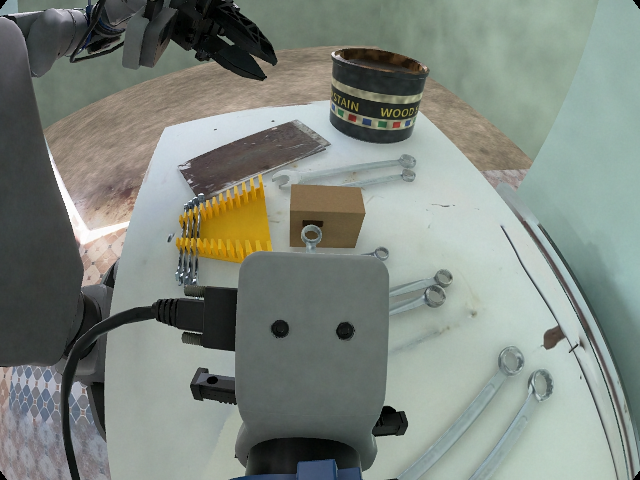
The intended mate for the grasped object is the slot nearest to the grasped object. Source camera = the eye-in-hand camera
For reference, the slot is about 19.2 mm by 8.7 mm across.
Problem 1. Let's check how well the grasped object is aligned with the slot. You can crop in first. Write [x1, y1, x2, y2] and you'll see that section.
[270, 180, 370, 280]
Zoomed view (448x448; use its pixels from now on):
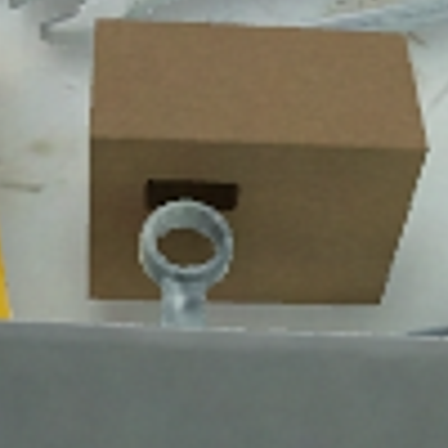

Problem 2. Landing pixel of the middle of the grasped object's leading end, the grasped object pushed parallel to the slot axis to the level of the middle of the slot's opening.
(187, 196)

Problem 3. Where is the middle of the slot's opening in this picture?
(191, 195)

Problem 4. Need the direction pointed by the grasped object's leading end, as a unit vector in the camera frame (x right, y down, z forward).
[0.03, -0.86, 0.51]

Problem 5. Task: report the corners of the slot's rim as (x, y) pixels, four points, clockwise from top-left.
(143, 179), (241, 182), (236, 211), (141, 208)

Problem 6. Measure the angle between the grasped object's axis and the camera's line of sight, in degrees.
57 deg

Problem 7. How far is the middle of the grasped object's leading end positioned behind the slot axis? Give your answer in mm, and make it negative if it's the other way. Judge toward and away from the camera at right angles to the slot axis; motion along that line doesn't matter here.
0.1

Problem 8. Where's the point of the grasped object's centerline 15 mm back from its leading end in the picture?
(184, 273)

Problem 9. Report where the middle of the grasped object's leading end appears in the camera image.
(187, 207)
